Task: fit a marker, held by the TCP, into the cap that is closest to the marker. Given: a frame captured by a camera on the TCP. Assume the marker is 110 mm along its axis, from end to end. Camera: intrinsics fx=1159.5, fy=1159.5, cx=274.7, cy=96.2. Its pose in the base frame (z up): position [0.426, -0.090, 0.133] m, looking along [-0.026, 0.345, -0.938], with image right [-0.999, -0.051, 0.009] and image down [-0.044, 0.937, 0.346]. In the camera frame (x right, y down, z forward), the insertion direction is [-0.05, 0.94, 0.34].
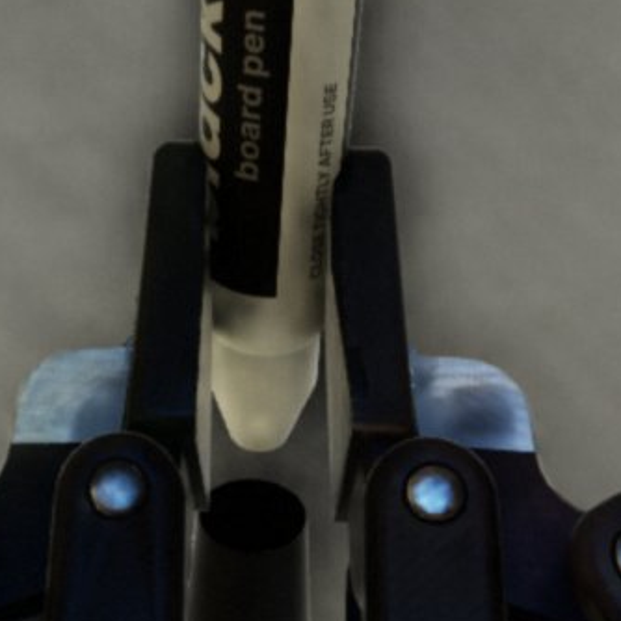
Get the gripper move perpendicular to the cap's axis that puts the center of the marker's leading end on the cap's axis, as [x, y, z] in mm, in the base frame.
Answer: [0.4, 0.0, 4.1]
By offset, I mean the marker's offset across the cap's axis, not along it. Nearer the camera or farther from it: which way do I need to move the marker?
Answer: Nearer the camera.
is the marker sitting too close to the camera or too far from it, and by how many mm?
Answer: too far from the camera, 4 mm
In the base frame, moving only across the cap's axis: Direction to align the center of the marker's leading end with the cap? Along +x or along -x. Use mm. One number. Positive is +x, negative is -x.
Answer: 0
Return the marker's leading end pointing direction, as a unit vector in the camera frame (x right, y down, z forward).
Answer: [-0.05, 0.89, 0.46]
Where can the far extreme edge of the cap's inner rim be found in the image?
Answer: (254, 481)
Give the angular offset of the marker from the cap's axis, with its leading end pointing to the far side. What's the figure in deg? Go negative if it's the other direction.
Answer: 7.1
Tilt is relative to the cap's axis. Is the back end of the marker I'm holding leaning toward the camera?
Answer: Yes.
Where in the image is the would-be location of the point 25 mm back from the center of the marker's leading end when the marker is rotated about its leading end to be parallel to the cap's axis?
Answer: (268, 265)
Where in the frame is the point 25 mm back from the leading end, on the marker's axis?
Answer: (267, 278)
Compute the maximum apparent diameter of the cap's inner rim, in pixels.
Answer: 106
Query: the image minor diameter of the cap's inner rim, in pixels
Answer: 72
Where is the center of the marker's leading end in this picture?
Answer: (259, 430)
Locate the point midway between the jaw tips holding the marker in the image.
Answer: (269, 190)
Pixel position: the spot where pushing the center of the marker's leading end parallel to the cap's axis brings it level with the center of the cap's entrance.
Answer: (255, 495)
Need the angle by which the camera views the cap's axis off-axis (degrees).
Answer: 50.1
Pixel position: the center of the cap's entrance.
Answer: (252, 516)
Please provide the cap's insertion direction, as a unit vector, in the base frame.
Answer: [0.00, 1.00, 0.00]
